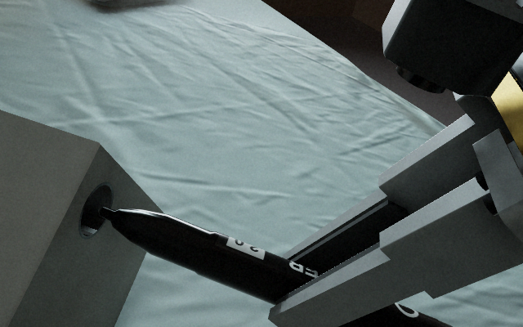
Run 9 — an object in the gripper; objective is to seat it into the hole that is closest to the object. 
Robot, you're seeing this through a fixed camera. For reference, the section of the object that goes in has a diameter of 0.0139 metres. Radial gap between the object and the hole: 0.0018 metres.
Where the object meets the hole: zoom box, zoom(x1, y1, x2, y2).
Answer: zoom(50, 100, 270, 320)
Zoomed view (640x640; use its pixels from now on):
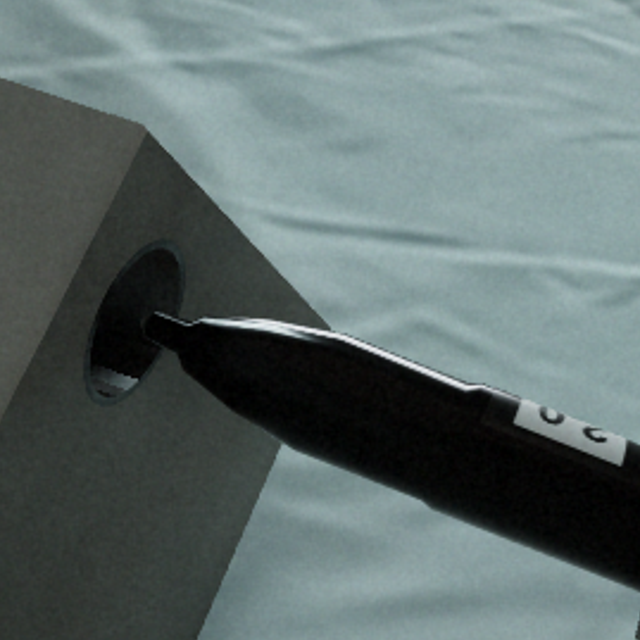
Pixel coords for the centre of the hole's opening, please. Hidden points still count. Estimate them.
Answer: [137, 322]
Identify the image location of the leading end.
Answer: [140, 320]
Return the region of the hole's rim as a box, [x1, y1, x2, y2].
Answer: [89, 247, 180, 397]
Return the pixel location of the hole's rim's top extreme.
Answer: [168, 249]
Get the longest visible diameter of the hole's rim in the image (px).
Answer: 161 px
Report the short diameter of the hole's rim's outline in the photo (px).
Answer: 69 px
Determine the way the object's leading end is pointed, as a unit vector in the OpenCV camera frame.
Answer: [-0.93, -0.37, -0.02]
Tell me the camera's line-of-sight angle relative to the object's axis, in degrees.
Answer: 75°
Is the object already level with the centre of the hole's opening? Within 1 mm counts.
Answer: Yes
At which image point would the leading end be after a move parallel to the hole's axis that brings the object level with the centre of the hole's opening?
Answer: [137, 319]
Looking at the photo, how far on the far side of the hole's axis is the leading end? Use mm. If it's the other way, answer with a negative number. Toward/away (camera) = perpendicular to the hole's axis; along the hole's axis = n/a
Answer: 0
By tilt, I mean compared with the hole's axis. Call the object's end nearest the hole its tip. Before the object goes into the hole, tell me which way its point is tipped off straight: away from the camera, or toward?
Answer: Toward
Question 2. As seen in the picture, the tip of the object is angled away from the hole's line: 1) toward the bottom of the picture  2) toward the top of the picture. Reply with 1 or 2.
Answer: 2
